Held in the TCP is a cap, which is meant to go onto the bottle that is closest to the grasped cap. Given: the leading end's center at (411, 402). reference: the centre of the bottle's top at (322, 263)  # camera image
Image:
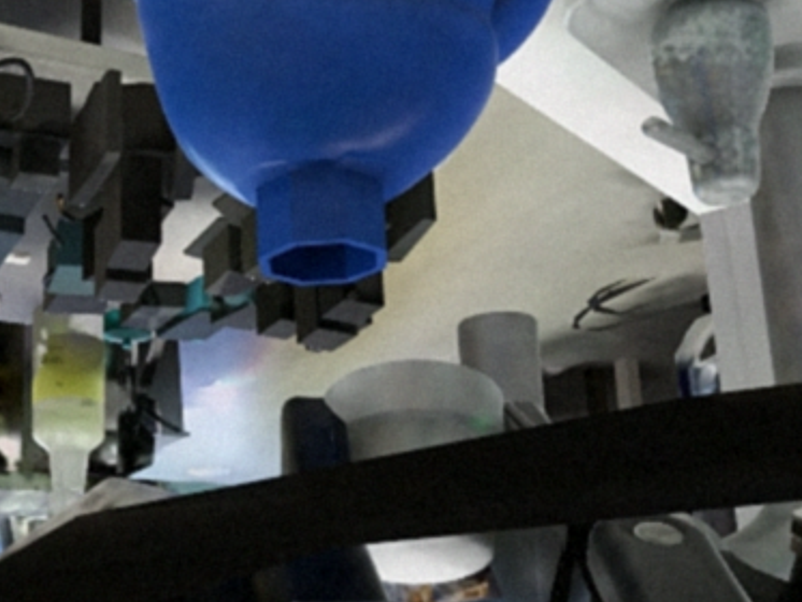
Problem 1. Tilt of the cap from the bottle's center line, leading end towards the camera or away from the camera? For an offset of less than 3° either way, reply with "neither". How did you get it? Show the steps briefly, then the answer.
If it were straight, the cap would be seen about 77° from end-on
It's seen about 62° from end-on
Its rear end leans 77 - 62 = 15° towards the camera, so its leading end points away from the camera
=> away
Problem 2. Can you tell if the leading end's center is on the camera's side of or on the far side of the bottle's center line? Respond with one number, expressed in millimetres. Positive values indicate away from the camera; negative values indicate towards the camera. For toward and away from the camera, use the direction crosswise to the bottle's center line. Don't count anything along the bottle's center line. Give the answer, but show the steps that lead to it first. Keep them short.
Leading end at (411, 402), bottle at (322, 263)
Gap along the axis ≈ 22.4 mm
Pushed straight on, it lands at (402, 252)
Its miss has a component of 5.8 px towards the camera
Scale that way ≈ 2.36 px/mm
Offset = 5.8 / 2.36 = 2.5 mm
=> -2.5
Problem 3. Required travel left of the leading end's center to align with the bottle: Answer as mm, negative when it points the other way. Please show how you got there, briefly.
Leading end at (411, 402), bottle at (322, 263)
Gap along the axis ≈ 22.4 mm
Pushed straight on, it lands at (402, 252)
Its miss has a component of 80.1 px right
Scale that way ≈ 6.89 px/mm
Offset = 80.1 / 6.89 = 11.6 mm
=> 11.6
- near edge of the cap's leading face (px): (412, 356)
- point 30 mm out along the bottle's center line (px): (330, 462)
